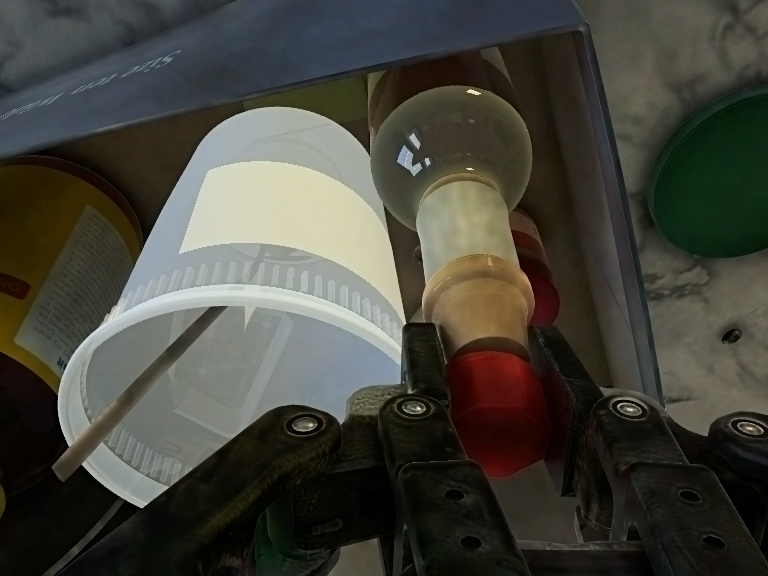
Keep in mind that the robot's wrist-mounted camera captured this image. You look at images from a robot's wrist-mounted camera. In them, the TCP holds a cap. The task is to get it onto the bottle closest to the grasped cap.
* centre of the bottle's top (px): (489, 366)
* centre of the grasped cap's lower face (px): (483, 388)
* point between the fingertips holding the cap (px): (475, 360)
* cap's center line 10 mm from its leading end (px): (489, 425)
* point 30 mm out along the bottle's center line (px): (511, 483)
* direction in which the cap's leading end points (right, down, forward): [-0.02, -0.65, 0.76]
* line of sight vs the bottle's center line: 47°
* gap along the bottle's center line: 2 mm
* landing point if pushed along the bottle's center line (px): (482, 382)
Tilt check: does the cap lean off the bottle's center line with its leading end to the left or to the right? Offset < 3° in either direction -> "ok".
ok
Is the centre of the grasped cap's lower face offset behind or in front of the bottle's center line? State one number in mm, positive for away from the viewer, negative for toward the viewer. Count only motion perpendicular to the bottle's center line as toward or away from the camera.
5
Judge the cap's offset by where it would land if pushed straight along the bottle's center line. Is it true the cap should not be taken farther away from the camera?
Yes
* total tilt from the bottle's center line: 1°
